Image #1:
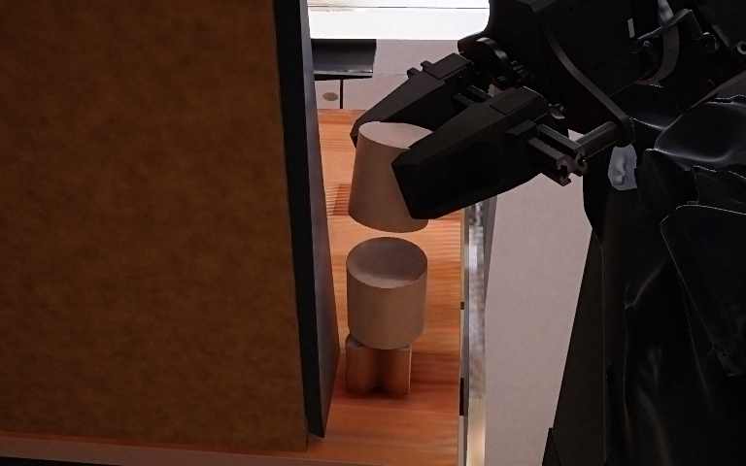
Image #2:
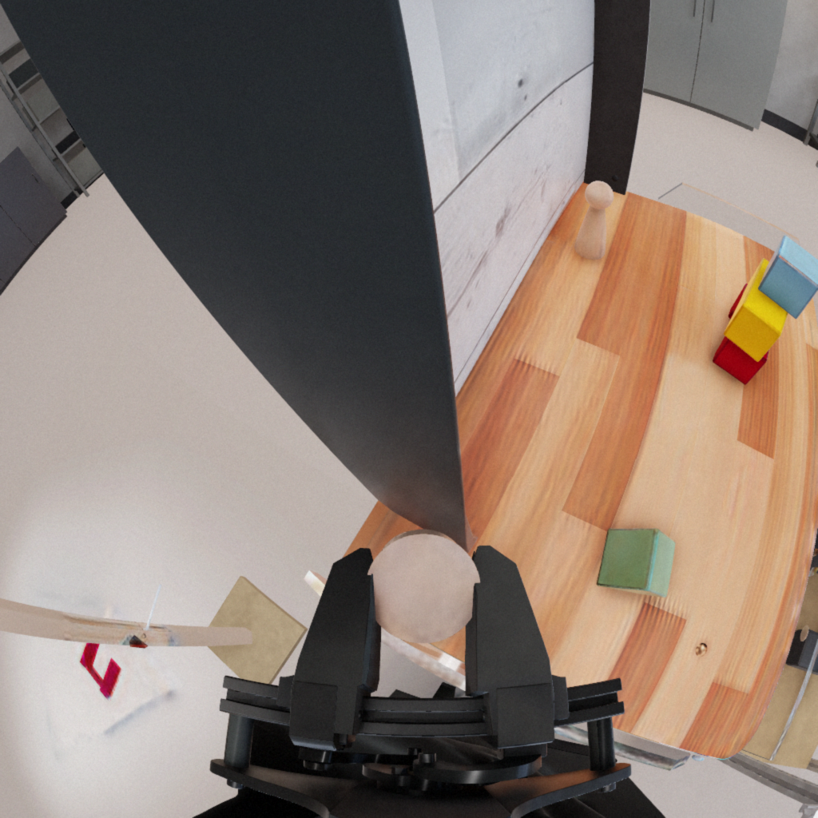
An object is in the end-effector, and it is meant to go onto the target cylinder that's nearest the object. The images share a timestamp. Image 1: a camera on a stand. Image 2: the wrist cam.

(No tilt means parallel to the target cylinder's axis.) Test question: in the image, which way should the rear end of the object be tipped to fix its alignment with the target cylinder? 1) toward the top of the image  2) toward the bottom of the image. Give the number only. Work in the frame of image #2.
1
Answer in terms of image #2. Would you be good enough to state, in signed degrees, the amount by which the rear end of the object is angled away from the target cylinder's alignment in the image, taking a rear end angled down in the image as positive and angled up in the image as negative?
+13°
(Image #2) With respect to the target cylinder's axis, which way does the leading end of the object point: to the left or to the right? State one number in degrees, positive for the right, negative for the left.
-8
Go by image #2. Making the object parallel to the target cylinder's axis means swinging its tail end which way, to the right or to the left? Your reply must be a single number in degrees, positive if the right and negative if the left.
-8
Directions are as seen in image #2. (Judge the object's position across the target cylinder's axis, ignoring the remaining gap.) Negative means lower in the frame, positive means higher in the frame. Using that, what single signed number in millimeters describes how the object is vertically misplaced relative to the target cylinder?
-2.7 mm
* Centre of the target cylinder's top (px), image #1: (387, 261)
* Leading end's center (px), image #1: (387, 215)
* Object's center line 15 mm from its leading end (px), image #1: (394, 175)
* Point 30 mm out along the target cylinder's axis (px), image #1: (388, 191)
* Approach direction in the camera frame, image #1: [0.00, 0.80, 0.60]
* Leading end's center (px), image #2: (422, 572)
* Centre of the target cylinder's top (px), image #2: (415, 569)
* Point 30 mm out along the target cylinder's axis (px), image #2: (399, 560)
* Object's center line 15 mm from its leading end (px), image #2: (422, 580)
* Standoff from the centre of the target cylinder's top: 16.0 mm
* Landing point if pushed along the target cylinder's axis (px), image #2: (429, 575)
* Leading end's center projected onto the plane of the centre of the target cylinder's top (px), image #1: (387, 251)
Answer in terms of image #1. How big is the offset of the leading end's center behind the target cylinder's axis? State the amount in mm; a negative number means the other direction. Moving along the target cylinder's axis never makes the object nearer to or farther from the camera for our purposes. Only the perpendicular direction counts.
5.6
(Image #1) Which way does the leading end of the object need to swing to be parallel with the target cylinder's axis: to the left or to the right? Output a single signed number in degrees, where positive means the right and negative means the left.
8
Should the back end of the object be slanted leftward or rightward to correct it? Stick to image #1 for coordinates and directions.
It should be slanted leftward.
